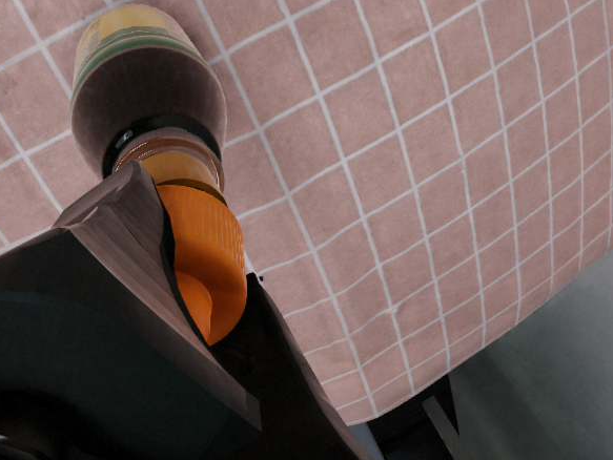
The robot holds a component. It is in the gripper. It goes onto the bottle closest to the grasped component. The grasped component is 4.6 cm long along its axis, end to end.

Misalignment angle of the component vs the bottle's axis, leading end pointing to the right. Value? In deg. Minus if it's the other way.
+10
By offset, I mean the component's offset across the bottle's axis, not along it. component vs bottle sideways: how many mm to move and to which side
2.6 mm, right
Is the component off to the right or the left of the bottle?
It's off to the left.
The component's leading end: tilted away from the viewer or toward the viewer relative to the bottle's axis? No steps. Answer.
away
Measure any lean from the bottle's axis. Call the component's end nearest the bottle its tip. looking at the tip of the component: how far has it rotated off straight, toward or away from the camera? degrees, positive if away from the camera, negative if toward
+3°
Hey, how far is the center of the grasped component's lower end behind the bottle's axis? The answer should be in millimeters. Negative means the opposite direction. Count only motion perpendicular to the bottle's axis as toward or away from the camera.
-3.1
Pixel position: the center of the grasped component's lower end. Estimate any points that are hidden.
(171, 246)
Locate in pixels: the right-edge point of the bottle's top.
(229, 210)
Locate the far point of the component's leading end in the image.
(184, 300)
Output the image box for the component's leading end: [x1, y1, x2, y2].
[100, 184, 243, 300]
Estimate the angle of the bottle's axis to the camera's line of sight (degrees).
34
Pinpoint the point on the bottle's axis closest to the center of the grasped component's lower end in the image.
(185, 254)
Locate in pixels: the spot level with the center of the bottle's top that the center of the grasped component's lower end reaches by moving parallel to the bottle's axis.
(164, 217)
